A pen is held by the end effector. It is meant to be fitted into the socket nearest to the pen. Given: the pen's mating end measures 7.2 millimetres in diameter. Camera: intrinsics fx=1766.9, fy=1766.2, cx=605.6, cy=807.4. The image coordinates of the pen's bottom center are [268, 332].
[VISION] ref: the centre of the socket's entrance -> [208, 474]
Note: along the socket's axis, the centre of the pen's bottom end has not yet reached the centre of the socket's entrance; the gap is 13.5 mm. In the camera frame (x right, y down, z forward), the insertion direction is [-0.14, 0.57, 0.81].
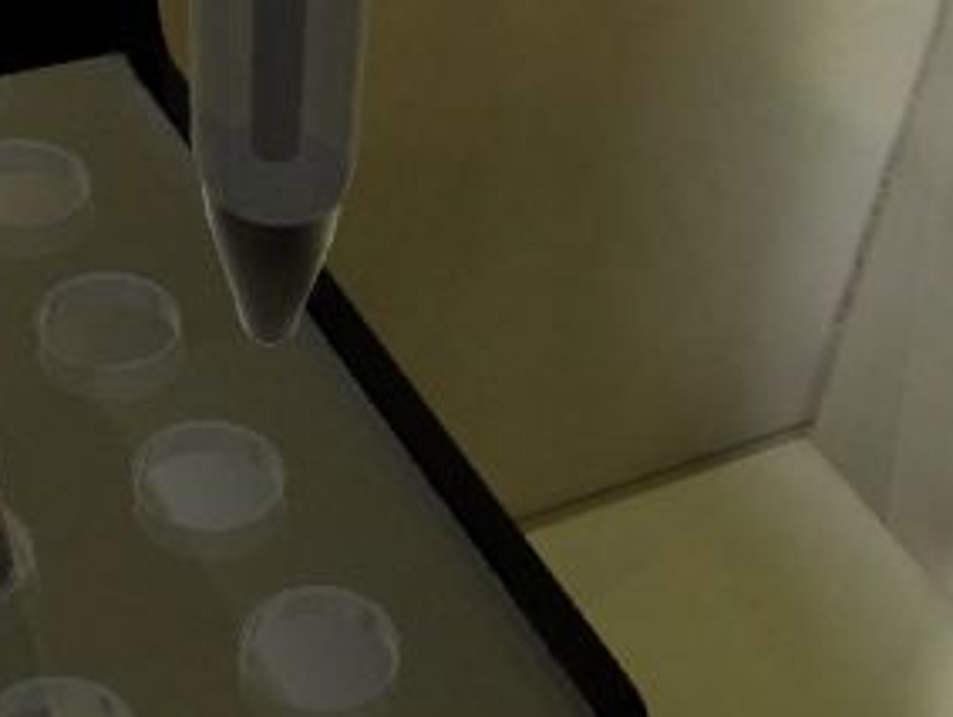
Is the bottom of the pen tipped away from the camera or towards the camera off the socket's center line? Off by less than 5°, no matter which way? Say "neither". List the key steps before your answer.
If it were straight, the pen would be seen about 50° from end-on
It's seen about 43° from end-on
Its upper end leans 50 - 43 = 7° towards the camera, so its bottom points away from the camera
Answer: away

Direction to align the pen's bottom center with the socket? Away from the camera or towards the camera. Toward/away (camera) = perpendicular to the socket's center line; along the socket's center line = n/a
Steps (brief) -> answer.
Bottom at [268, 332], socket at [208, 474]
Gap along the axis ≈ 13.5 mm
Pushed straight in, it lands at [270, 467]
Its miss has a component of 7.6 px away from the camera
Scale that way ≈ 9.05 px/mm
Offset = 7.6 / 9.05 = 0.8 mm
Answer: towards
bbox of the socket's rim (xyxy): [136, 426, 279, 525]
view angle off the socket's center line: 45°
